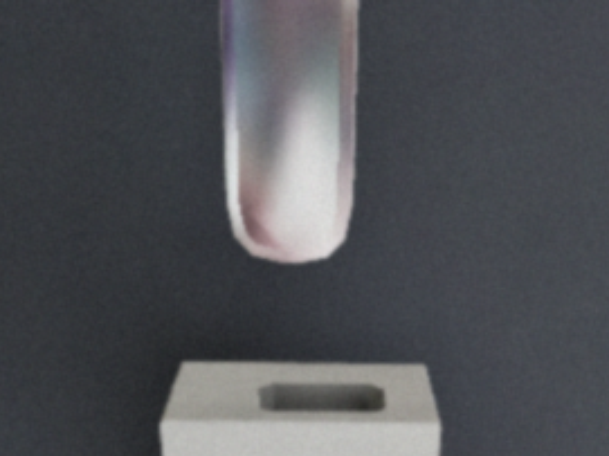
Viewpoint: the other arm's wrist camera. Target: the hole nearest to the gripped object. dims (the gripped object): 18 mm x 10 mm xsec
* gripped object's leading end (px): (290, 258)
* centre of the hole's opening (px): (321, 397)
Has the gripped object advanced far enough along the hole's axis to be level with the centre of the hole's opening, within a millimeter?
no
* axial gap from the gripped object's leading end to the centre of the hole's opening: 23 mm
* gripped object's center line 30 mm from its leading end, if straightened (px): (288, 26)
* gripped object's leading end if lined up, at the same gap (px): (322, 253)
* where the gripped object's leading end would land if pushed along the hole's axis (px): (292, 403)
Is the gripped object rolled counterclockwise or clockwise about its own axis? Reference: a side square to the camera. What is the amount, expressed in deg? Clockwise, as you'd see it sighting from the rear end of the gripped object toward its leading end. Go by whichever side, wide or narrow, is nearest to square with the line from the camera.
clockwise, 4 degrees
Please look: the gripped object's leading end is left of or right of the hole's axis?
left
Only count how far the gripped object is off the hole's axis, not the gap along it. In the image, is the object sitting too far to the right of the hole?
No
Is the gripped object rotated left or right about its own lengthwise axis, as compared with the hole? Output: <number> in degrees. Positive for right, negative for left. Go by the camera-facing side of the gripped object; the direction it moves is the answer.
-3
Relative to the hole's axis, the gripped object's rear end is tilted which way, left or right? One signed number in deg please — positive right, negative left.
0
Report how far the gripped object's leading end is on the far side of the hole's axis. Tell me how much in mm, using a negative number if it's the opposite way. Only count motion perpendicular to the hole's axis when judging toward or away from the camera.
-3
